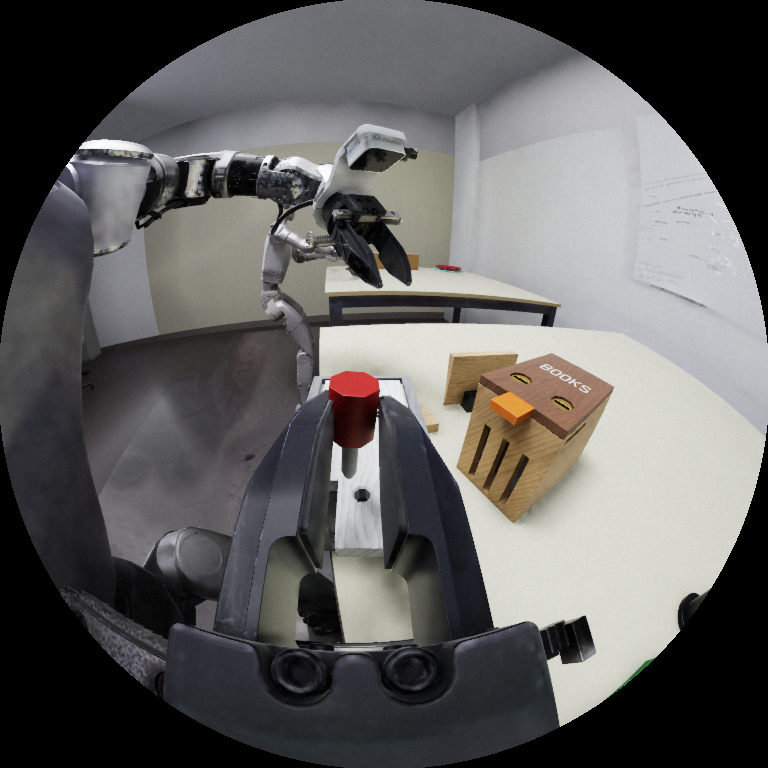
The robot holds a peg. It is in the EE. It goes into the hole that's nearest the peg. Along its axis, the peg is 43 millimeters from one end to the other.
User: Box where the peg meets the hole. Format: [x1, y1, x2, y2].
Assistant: [310, 420, 430, 540]
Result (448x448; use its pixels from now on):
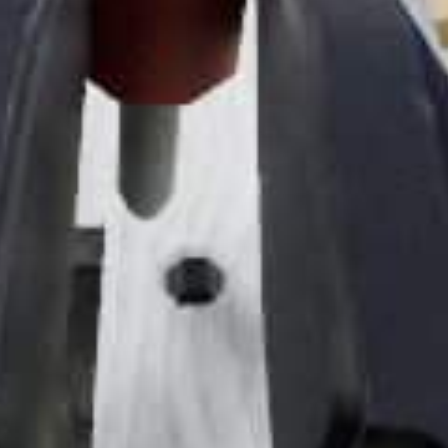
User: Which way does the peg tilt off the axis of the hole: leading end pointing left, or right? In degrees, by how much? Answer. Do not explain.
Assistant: 5 deg left
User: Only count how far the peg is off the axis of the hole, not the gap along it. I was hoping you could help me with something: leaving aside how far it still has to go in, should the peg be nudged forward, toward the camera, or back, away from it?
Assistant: back
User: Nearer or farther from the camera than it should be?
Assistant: nearer
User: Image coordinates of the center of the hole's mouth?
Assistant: (195, 276)
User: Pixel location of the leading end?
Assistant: (144, 210)
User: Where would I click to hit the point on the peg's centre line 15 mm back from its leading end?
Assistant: (149, 111)
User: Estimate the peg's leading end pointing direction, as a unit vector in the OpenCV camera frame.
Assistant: [-0.12, 0.86, 0.49]
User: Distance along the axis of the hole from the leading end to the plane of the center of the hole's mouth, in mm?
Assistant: 15.0 mm
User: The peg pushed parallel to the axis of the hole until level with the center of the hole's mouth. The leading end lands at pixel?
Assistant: (152, 291)
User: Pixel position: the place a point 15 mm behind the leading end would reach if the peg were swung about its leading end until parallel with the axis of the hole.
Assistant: (136, 111)
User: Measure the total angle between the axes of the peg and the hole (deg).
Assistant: 5
